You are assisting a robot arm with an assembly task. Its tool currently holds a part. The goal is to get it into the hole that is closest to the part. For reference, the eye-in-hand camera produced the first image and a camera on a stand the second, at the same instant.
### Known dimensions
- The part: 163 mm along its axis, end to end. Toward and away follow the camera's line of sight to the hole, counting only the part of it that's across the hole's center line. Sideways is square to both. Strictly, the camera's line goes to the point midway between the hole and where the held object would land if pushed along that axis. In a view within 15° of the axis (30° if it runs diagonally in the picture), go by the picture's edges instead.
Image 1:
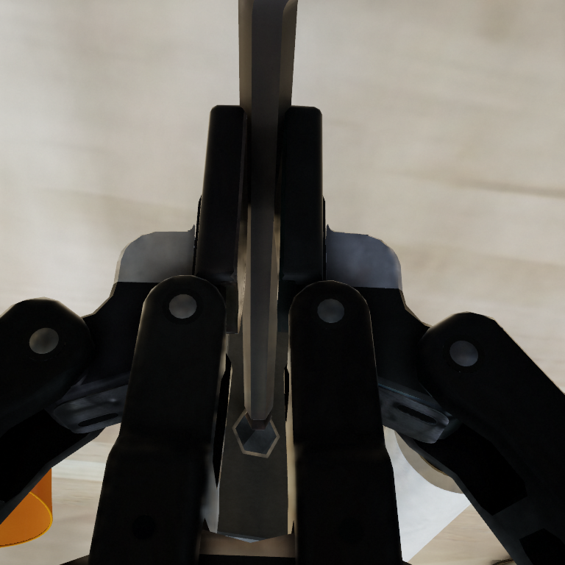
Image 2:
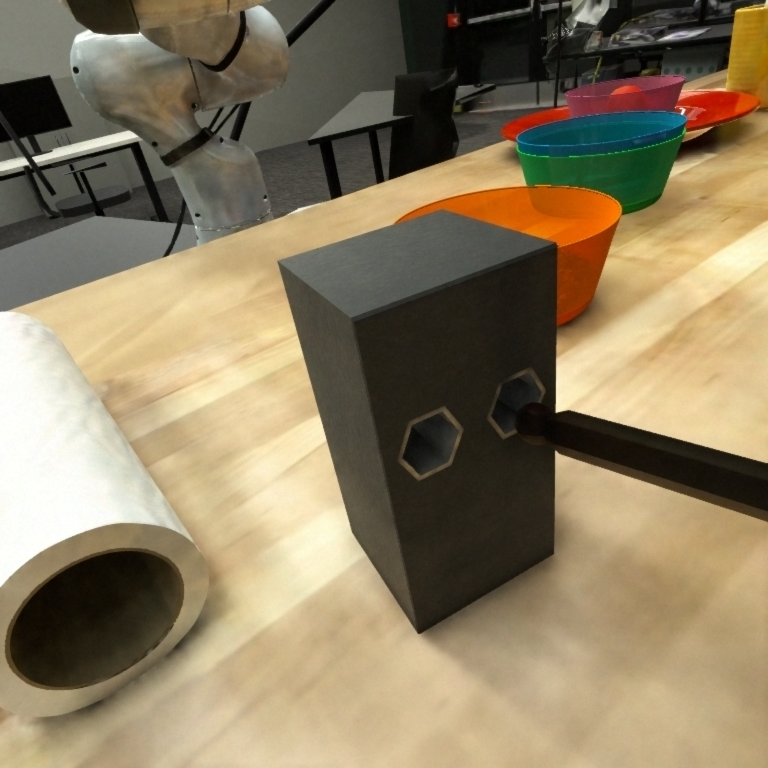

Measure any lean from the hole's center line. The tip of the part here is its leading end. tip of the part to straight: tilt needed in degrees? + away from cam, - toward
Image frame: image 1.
-13°
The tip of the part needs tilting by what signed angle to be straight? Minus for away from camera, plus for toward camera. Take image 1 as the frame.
+13°
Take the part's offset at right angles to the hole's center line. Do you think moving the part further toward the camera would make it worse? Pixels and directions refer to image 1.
No
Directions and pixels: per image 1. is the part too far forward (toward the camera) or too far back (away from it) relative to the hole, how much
too far back, 3.1 mm
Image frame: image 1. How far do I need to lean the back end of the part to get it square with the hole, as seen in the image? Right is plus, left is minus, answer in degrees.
15°
